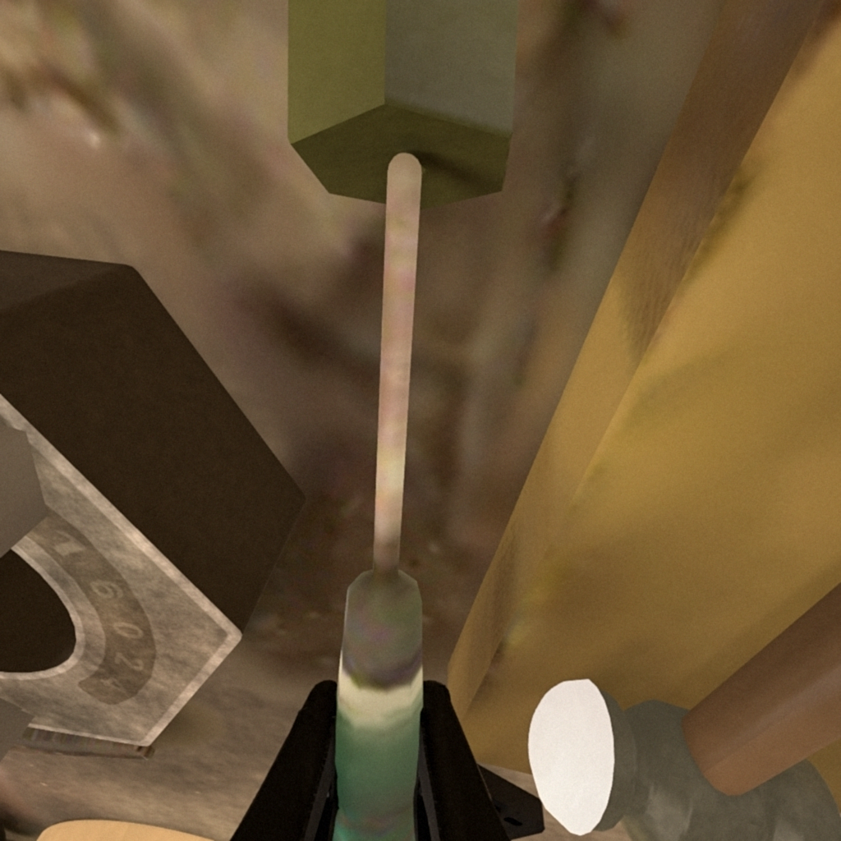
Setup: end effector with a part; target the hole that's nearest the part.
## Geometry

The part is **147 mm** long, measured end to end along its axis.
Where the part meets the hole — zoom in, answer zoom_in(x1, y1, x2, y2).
zoom_in(150, 0, 590, 440)
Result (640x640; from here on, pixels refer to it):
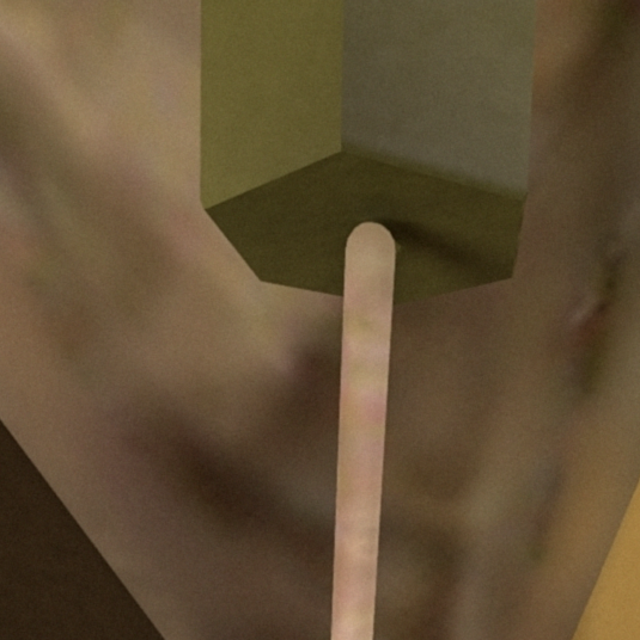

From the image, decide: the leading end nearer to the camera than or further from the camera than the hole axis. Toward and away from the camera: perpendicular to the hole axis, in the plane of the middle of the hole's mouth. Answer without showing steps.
Nearer

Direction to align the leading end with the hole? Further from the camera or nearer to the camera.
Further

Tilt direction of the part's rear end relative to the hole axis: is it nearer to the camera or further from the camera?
Further

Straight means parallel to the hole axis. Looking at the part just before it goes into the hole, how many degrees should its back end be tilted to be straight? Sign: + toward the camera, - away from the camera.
+14°
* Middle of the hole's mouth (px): (372, 247)
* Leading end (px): (371, 222)
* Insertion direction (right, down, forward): [0.03, -0.99, -0.10]

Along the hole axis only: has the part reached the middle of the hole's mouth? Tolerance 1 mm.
Yes
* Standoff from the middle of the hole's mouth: 1 mm
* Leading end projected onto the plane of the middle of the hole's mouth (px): (372, 215)
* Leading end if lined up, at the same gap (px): (372, 253)
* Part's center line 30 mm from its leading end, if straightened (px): (361, 601)
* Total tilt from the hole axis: 14°
